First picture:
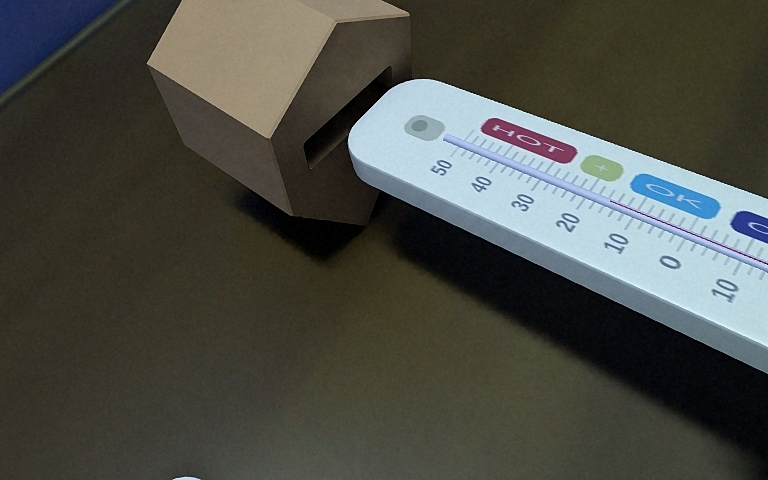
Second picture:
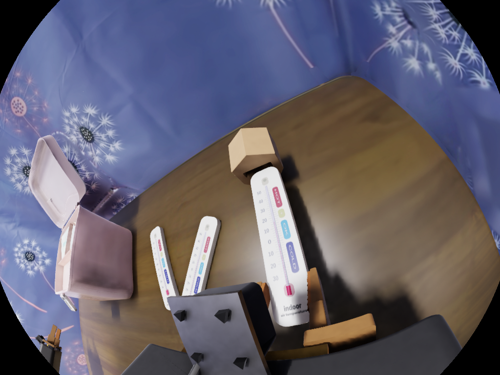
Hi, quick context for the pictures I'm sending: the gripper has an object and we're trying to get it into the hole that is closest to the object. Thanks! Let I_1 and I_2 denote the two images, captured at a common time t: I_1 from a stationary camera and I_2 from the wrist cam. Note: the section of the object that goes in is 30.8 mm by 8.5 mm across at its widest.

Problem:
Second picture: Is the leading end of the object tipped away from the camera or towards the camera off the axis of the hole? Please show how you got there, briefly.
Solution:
If it were straight, the object would be seen about 54° from end-on
It's seen about 47° from end-on
Its tail end leans 54 - 47 = 7° towards the camera, so its leading end points away from the camera
=> Away
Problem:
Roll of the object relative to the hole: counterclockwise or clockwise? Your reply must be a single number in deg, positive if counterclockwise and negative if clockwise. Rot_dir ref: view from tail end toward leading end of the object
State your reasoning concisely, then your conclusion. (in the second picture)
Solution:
Across its leading end, its midline runs from (254, 176) to (273, 167)
Matched to the hole, that would run from (254, 176) to (273, 167)
So it's rolled about 0°
=> 0
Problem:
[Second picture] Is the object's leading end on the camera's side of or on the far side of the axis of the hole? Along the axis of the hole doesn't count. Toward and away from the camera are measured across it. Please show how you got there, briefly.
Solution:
The second picture: leading end at (263, 172), hole at (258, 170)
The first picture: leading end at (373, 119), hole at (350, 116)
Let g be the gap along the axis, d the offset away from the second picture's camera, and s the offset to the right in the second picture
s ≈ 5.2 mm
In the second picture it looks 3.2 mm out along the axis: 0.8 g + 0.6 d - 0.01 s = 3.2
In the first picture it looks -2.2 mm across the axis (down is positive): 0.76 d - 0.65 s = -2.2
Solving: g = 2.9 mm, d = 1.6 mm
=> Far side
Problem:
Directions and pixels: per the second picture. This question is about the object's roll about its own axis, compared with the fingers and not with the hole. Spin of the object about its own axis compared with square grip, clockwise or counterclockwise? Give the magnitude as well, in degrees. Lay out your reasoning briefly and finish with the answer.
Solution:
Across its leading end, its midline runs from (254, 176) to (273, 167)
Square in the fingers, that would run from (254, 176) to (273, 167)
So it's rolled about 0°
=> 0°
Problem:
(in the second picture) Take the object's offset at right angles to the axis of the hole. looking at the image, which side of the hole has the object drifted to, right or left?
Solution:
right
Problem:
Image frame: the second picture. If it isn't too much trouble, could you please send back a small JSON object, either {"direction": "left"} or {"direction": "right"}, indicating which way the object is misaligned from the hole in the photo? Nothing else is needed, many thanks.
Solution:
{"direction": "right"}
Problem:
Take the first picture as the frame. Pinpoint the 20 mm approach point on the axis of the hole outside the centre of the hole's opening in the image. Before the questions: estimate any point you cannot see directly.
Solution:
(417, 154)
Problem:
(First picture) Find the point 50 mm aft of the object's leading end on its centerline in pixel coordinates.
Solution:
(558, 195)
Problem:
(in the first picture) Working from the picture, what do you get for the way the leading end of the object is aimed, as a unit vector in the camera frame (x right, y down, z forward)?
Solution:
[-0.78, -0.41, 0.47]
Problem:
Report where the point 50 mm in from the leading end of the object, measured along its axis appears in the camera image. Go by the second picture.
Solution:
(273, 212)
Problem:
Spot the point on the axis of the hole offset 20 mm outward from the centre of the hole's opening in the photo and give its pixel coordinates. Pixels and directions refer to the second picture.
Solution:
(261, 186)
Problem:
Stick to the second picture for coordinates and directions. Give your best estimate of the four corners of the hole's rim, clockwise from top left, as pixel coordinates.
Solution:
(242, 173), (270, 161), (273, 166), (246, 177)
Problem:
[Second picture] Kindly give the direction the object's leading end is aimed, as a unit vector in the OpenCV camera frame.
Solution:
[-0.13, -0.76, 0.63]
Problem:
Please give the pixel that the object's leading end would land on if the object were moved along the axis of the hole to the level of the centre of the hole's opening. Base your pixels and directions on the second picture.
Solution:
(263, 169)
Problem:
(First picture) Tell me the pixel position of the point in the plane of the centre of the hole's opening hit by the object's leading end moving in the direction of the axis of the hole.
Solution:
(364, 114)
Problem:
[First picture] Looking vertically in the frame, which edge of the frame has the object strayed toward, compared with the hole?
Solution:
The top edge
